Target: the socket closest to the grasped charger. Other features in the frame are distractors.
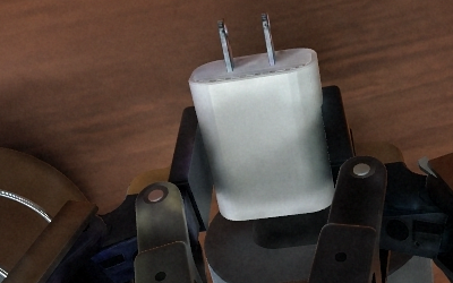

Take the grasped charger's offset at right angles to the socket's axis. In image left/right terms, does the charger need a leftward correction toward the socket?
No
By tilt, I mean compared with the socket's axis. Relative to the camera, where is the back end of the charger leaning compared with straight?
Away from the camera
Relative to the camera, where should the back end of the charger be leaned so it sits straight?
Toward the camera
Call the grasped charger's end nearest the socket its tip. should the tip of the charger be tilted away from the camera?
yes
